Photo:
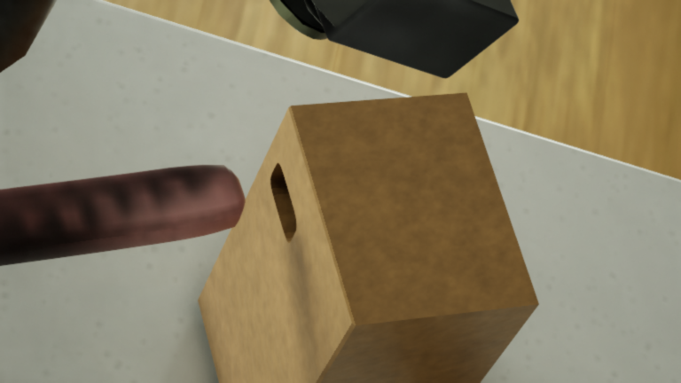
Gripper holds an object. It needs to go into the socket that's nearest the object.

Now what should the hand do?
Tilt the object's tail end 4° up in the image, pivoting on its leading end. Shift the object 3.6 mm down in the image and 2.2 mm farther from the camera. Then push it straight in.
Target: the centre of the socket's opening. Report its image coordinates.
[283, 202]
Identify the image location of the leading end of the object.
[239, 193]
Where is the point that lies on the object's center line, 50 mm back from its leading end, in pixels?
[55, 224]
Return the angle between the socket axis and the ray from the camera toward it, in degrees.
70°
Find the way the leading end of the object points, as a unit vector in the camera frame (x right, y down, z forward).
[0.91, -0.16, 0.38]
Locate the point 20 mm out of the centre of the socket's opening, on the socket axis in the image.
[211, 209]
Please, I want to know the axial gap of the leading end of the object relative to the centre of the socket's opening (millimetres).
12.7 mm
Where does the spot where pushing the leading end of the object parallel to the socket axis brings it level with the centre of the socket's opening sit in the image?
[285, 189]
